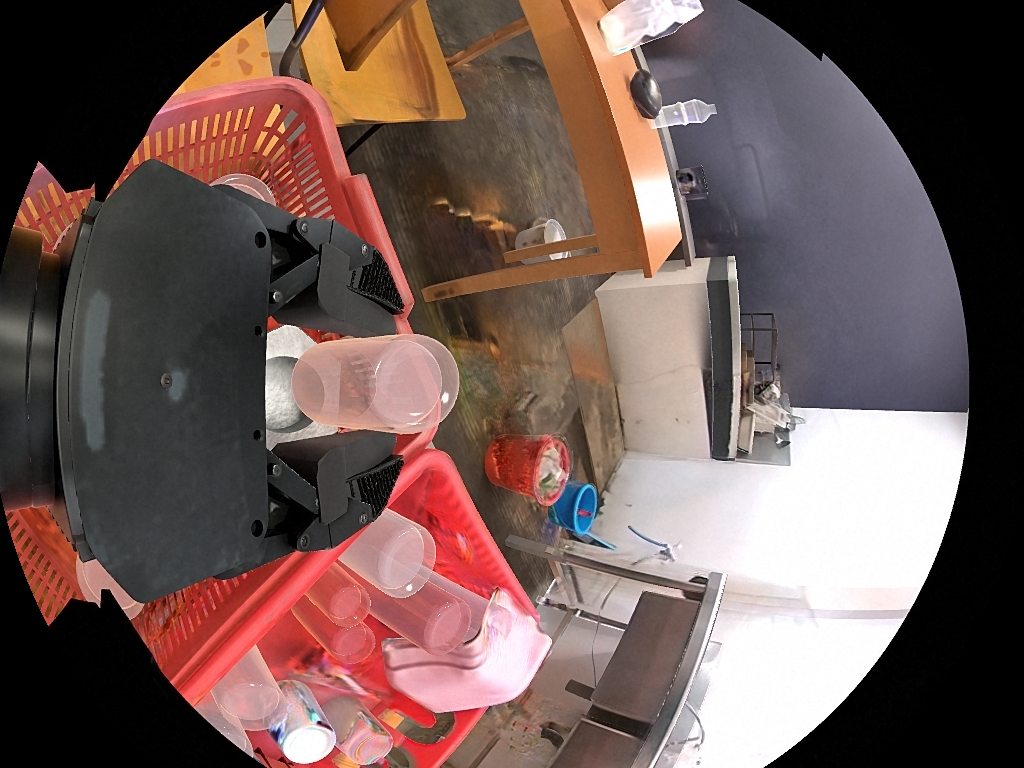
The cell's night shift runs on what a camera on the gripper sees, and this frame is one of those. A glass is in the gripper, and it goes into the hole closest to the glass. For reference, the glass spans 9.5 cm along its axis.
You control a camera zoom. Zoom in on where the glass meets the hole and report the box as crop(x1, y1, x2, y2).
crop(160, 210, 470, 520)
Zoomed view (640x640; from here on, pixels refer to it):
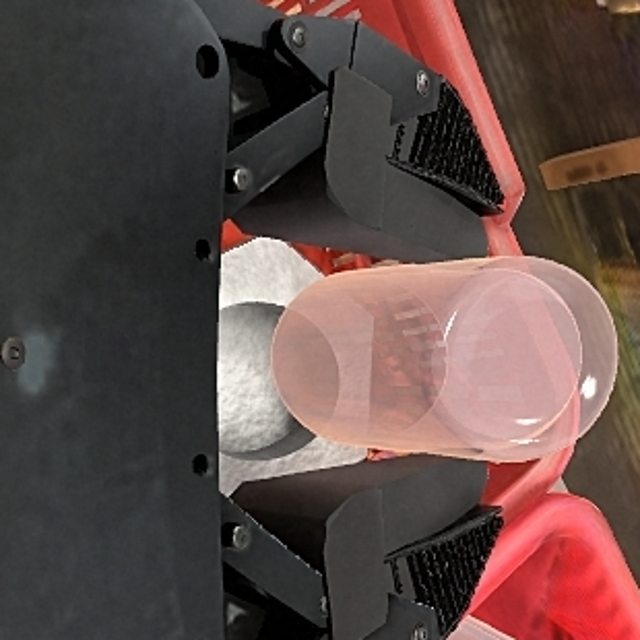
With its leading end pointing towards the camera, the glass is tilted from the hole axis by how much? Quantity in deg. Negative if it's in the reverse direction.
-2
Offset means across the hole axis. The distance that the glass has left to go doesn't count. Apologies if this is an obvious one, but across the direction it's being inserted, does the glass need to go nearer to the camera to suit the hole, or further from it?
nearer
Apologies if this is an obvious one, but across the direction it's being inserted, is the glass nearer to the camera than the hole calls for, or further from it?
further
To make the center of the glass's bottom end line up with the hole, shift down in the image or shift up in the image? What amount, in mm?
11.9 mm down
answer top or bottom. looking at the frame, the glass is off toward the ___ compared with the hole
top
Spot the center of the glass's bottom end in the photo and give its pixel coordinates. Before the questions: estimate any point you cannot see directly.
(364, 358)
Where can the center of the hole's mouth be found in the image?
(259, 381)
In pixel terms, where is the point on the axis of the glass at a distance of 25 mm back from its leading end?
(398, 359)
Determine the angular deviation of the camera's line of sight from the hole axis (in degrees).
18
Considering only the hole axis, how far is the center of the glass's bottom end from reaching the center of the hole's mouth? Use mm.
Hard to tell from this far: roughly 27 to 57 mm. A closer look would settle it.
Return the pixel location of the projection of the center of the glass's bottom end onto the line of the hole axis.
(309, 390)
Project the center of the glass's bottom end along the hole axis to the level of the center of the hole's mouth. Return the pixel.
(306, 354)
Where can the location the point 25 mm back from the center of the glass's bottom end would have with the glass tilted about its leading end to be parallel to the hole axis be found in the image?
(401, 360)
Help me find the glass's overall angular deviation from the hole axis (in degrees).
2
